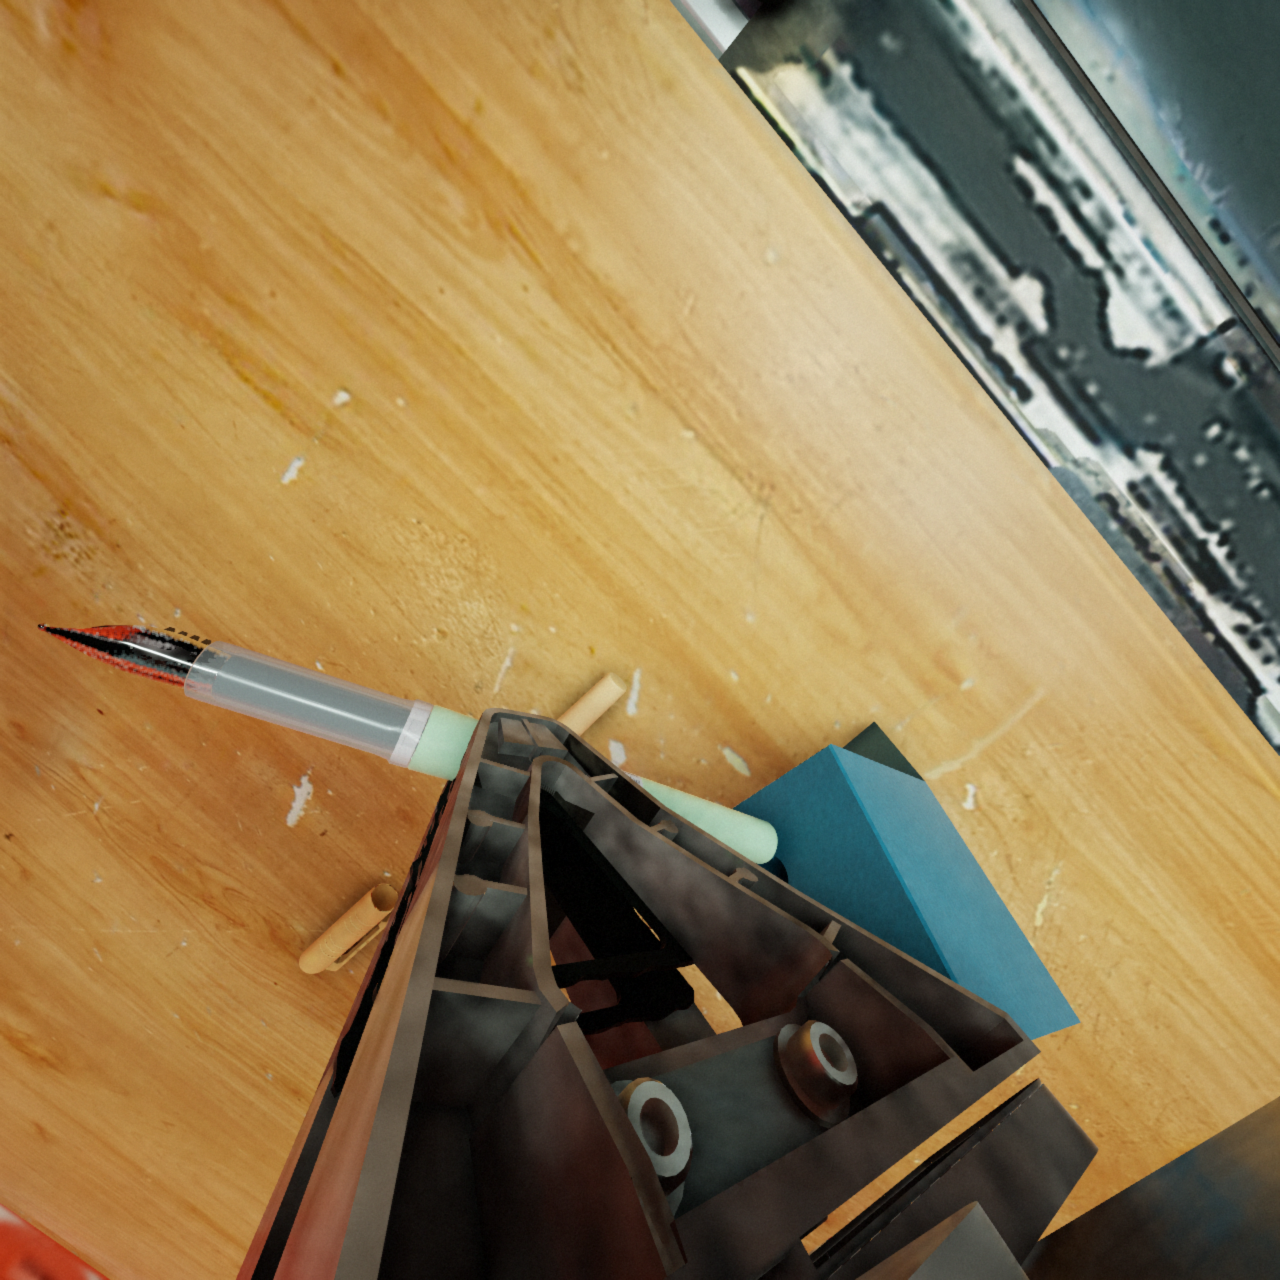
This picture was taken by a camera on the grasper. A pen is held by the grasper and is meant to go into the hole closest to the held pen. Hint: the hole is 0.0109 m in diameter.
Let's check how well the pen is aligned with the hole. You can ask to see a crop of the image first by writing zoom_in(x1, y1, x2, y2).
zoom_in(630, 760, 830, 960)
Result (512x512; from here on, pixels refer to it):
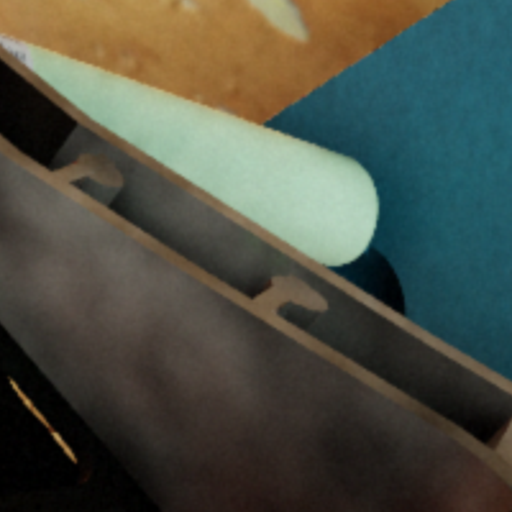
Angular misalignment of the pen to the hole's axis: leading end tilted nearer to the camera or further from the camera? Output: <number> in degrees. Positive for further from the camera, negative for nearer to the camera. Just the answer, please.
-12
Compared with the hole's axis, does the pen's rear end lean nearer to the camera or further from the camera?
Further
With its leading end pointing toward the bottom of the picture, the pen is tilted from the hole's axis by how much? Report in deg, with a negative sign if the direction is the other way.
6
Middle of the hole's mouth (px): x=352, y=306
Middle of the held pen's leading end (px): x=346, y=213
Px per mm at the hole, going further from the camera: 9.5
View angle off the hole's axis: 37°
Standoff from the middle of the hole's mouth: 2.1 mm
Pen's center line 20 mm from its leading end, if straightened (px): x=194, y=186
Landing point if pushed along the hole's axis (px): x=361, y=215
